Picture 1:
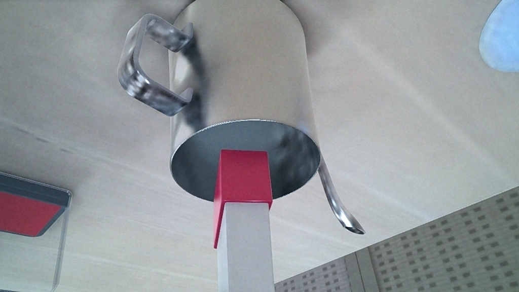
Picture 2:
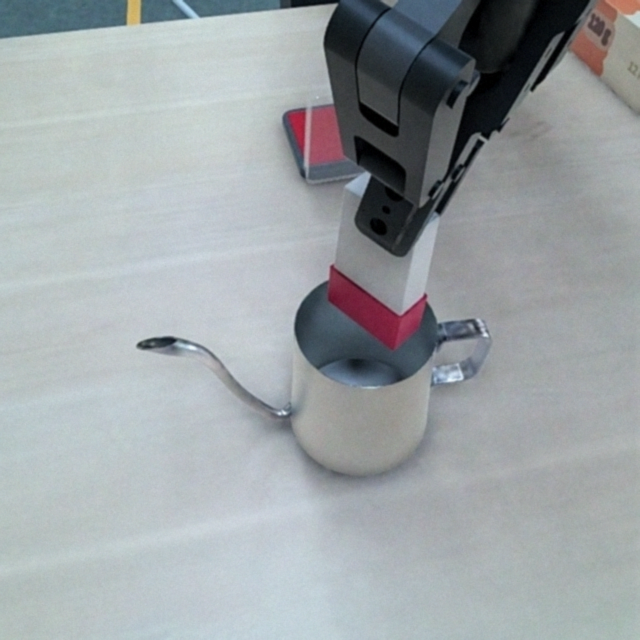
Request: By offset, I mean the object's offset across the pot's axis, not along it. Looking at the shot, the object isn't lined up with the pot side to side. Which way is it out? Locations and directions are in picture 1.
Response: Left

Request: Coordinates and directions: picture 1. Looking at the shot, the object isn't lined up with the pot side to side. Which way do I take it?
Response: Right

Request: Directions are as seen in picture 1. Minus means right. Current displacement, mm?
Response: 3.8 mm

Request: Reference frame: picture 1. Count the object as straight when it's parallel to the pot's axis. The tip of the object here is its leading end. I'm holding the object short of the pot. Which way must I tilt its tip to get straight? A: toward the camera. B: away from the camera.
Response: A

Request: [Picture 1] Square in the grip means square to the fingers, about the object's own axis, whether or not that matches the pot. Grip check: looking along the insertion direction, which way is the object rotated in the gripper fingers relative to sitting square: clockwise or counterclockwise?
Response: Clockwise

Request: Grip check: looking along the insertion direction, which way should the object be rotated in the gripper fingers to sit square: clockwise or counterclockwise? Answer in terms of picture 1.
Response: Counterclockwise
